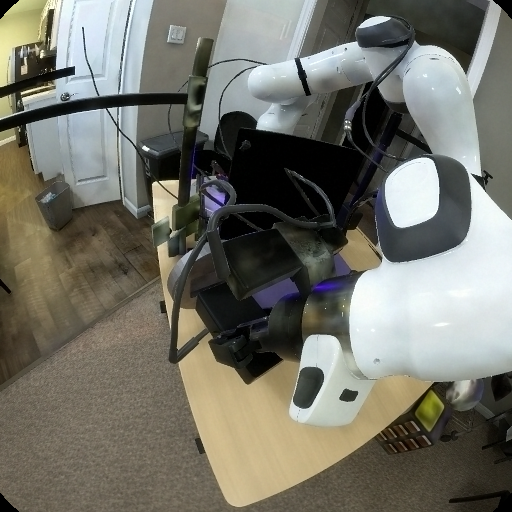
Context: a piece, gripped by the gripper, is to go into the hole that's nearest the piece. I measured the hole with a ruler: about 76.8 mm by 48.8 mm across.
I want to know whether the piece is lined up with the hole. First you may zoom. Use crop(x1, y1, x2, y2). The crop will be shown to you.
crop(170, 210, 350, 390)
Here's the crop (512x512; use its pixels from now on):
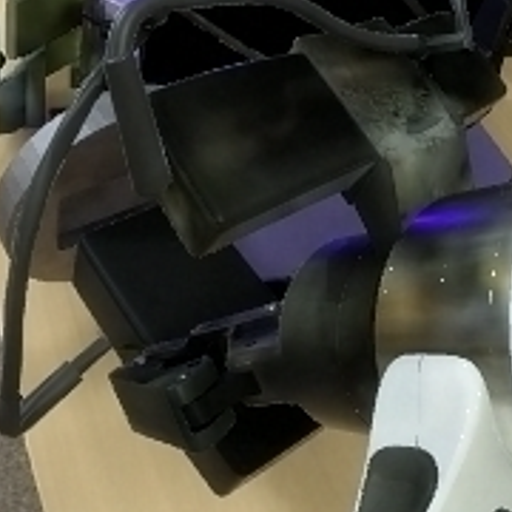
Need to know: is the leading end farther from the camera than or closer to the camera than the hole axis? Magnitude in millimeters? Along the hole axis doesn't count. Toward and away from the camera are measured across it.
Can't tell exactly from this view: somewhere between 1.0 mm closer and 12.0 mm farther. I'd look again from closer, or from another side.
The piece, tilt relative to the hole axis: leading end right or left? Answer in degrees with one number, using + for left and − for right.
1.2
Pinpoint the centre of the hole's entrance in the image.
[120, 204]
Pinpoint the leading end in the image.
[129, 234]
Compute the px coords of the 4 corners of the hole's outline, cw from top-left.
[58, 198], [184, 154], [172, 209], [57, 252]
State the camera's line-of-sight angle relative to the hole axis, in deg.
59.0 degrees
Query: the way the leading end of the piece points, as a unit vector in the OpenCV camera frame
[-0.59, -0.68, 0.45]
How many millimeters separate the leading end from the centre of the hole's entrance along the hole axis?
15.7 mm
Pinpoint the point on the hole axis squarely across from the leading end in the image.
[133, 225]
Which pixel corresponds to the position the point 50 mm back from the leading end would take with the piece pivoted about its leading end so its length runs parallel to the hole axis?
[176, 304]
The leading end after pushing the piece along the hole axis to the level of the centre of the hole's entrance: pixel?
[116, 214]
